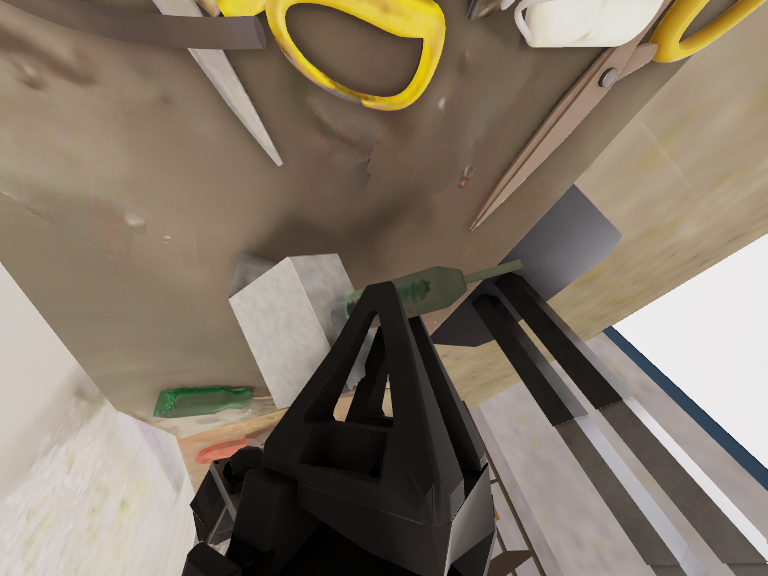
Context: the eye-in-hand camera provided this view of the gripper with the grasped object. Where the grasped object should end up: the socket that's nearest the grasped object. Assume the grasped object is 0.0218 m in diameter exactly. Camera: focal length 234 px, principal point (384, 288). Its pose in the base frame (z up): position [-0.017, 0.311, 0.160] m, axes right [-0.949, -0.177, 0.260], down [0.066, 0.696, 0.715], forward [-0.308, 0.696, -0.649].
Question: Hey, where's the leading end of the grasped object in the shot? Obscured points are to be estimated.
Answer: (355, 311)
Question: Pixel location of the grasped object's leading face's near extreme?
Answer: (345, 316)
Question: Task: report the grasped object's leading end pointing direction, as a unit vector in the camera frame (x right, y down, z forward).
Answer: [-0.87, 0.28, 0.41]
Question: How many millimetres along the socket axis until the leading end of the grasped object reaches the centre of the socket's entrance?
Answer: 5.3 mm
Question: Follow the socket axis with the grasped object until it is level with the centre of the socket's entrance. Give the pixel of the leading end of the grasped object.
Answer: (348, 314)
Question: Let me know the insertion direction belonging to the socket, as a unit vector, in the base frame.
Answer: [0.65, 0.73, -0.23]
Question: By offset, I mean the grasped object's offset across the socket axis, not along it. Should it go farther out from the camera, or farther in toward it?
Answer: Farther in toward the camera, 3.2 mm.
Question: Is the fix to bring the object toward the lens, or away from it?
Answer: Toward the lens, 3.2 mm.
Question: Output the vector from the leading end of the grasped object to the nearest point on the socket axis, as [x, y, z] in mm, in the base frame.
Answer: [1.3, 0.1, 4.1]
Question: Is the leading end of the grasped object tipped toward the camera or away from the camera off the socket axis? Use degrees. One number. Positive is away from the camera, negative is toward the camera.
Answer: -3
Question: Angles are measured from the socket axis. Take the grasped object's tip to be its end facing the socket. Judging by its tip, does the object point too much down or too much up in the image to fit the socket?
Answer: up
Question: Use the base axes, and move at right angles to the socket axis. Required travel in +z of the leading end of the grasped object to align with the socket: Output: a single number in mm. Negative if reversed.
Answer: 4.1
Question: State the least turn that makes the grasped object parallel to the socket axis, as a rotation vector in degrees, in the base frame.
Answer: [4, -1, 6]
